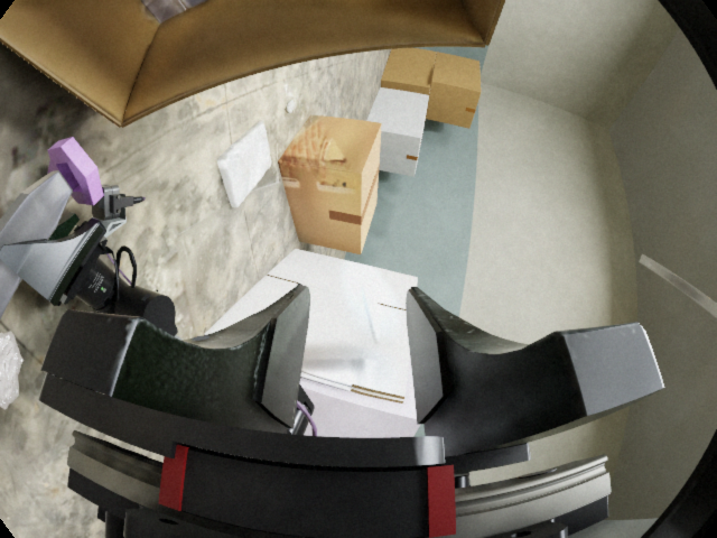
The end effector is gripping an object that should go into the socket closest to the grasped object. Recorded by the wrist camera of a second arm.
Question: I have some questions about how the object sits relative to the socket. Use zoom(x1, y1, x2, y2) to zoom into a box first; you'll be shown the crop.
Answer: zoom(0, 140, 120, 260)
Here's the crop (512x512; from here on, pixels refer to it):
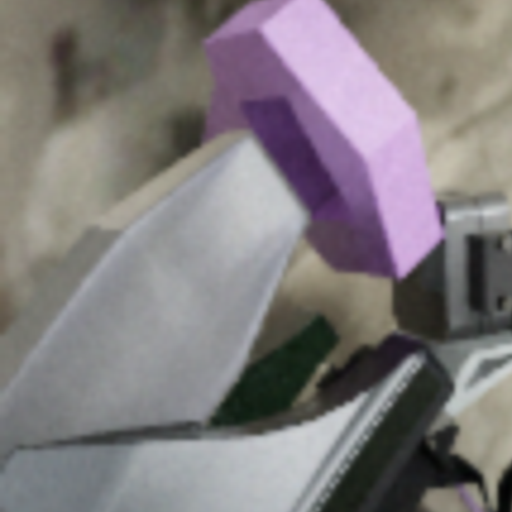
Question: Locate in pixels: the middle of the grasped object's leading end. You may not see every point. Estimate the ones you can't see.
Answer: (266, 174)
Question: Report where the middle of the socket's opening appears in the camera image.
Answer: (295, 161)
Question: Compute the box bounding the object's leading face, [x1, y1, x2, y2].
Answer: [220, 128, 315, 218]
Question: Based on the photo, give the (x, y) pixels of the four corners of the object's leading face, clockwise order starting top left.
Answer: (220, 131), (252, 128), (315, 218), (279, 216)
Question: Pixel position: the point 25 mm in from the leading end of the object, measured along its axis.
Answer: (204, 245)
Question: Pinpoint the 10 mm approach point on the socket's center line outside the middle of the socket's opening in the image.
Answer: (270, 186)
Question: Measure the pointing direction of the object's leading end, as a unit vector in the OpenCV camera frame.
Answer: [0.28, -0.79, 0.54]
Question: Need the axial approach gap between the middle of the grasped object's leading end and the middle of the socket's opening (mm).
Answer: 10
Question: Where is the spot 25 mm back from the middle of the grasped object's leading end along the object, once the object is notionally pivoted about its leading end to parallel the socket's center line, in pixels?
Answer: (201, 240)
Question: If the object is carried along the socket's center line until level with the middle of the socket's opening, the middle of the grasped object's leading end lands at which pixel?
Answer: (291, 149)
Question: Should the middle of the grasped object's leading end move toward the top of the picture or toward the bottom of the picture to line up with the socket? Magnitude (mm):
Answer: 3 mm down
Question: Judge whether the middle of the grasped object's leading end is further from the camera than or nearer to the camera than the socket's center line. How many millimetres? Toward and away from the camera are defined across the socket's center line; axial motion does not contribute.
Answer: Unclear from this view: somewhere between 9 mm nearer and 8 mm further. I'd look again from closer, or from another side.
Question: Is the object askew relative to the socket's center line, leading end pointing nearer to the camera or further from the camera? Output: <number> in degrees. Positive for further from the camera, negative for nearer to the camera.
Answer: -3
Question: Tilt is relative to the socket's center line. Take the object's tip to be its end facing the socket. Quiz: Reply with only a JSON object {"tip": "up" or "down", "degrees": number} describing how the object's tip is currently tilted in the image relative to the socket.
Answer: {"tip": "up", "degrees": 4}
